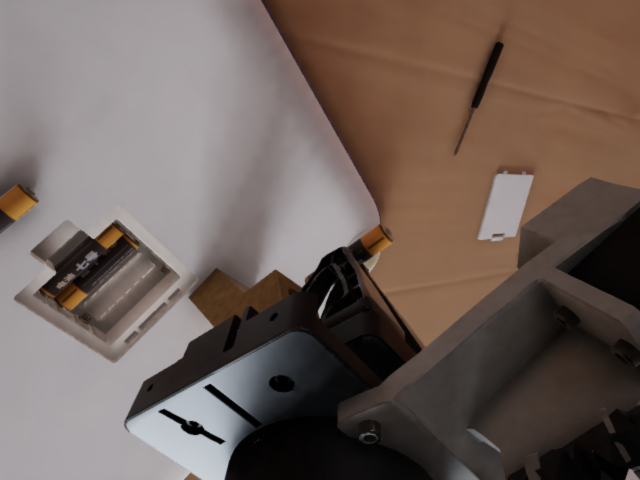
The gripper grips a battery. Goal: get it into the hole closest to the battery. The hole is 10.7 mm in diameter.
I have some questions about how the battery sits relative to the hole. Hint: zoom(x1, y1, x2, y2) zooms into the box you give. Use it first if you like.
zoom(270, 210, 390, 330)
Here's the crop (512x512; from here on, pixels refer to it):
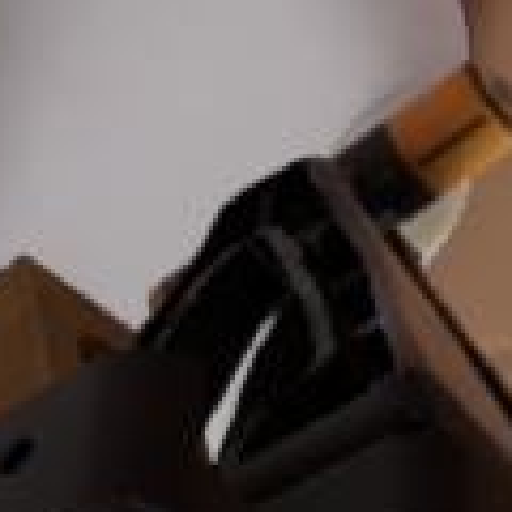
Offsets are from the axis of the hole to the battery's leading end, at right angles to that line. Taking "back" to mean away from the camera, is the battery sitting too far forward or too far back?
too far forward
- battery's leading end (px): x=175, y=328
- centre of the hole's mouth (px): x=110, y=374
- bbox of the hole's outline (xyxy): [77, 333, 141, 415]
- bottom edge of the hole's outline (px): x=138, y=413
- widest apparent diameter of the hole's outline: 97 px
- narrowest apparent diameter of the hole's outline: 38 px
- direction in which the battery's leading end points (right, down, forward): [-0.76, 0.57, 0.30]
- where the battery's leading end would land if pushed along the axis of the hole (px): x=102, y=381
